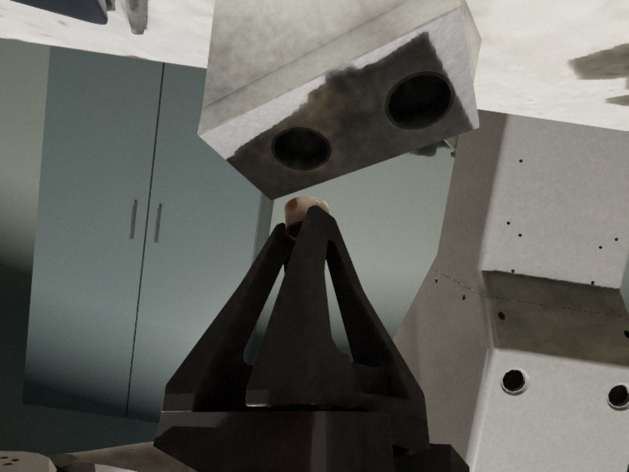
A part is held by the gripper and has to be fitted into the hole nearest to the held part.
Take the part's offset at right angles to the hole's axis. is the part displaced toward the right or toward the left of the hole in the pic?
toward the right
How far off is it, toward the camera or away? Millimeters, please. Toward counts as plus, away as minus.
-10 mm
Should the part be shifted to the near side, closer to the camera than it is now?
Yes
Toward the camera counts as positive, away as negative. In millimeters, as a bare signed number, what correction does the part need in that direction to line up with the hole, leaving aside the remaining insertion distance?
10
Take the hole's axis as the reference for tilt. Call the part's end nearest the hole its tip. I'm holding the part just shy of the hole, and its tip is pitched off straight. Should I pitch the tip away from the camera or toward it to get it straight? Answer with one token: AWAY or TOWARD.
AWAY
